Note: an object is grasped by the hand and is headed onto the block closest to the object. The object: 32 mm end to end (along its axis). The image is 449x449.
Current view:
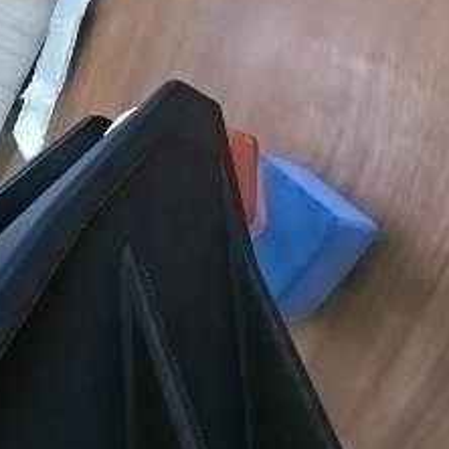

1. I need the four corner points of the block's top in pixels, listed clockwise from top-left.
(250, 143), (341, 221), (253, 330), (176, 246)

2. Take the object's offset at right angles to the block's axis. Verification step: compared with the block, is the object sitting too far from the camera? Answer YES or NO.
NO

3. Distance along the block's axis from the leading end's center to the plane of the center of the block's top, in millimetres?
11.1 mm

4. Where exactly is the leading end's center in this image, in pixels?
(237, 214)

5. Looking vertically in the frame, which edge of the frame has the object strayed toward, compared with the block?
The top edge

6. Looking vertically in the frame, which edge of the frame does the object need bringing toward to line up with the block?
The bottom edge

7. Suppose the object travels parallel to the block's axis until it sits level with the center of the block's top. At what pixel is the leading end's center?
(263, 219)

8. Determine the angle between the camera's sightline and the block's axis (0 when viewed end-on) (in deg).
30 degrees

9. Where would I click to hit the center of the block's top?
(252, 235)
